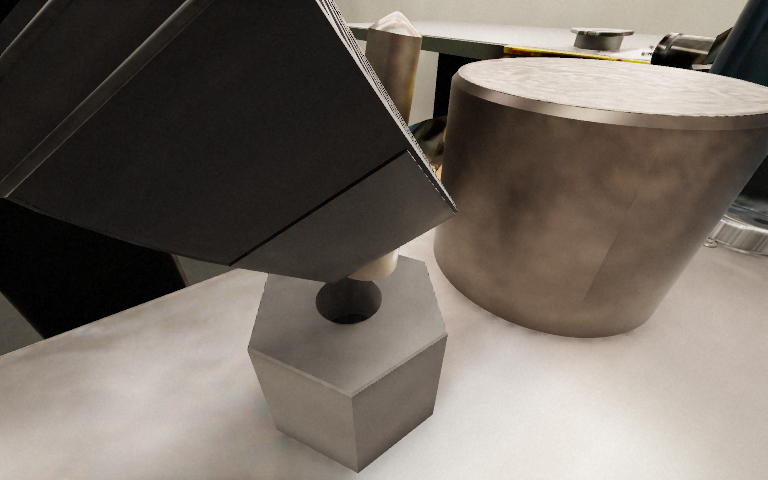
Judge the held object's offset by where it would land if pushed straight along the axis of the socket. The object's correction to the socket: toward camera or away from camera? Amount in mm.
Away from camera, 0.6 mm.
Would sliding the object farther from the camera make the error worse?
No
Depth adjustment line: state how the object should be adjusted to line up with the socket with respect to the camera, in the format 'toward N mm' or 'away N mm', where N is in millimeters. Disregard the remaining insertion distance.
away 0.6 mm
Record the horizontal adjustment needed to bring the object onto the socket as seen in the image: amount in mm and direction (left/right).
3.5 mm left
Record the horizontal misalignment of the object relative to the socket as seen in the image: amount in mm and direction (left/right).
3.5 mm right
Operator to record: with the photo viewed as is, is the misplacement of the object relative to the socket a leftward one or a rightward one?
Rightward
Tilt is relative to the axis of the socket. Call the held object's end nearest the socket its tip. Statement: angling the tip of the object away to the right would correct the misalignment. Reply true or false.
true
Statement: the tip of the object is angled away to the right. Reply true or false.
false
